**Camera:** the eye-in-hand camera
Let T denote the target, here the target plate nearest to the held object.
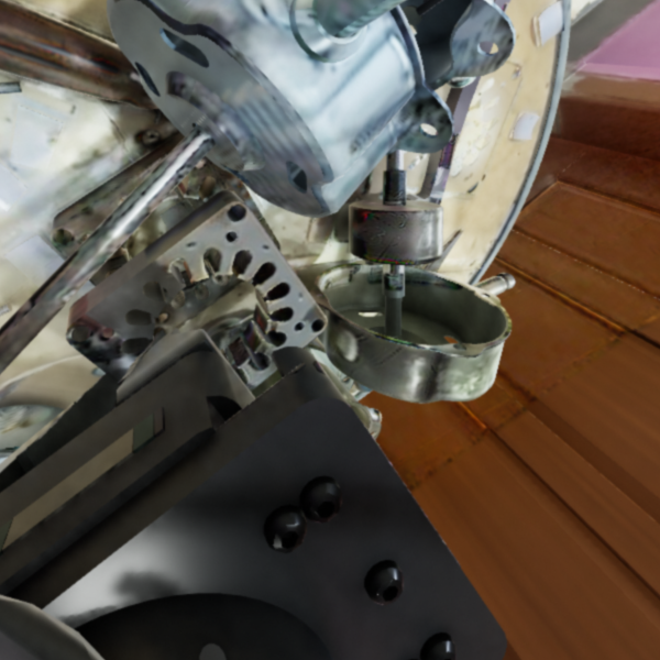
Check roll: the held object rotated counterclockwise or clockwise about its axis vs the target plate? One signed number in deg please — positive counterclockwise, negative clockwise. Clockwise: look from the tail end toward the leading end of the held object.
+3
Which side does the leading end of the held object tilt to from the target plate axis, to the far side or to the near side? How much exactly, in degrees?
far side, 4°
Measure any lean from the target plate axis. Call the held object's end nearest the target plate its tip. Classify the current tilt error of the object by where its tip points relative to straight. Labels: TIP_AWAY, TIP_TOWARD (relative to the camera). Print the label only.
TIP_AWAY
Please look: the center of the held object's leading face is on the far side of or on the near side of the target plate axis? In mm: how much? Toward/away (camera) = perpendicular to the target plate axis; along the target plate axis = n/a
far side, 19.2 mm
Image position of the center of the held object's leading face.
(204, 309)
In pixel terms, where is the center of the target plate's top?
(179, 245)
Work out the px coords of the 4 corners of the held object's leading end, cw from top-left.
(60, 312), (229, 184), (317, 308), (184, 416)
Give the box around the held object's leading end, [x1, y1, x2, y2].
[60, 184, 317, 416]
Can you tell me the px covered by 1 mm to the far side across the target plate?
2.0
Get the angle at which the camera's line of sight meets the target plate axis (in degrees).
32°
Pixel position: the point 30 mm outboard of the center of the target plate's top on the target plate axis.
(197, 286)
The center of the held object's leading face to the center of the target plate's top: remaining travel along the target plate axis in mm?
21.2 mm
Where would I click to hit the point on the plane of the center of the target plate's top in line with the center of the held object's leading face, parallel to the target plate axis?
(192, 279)
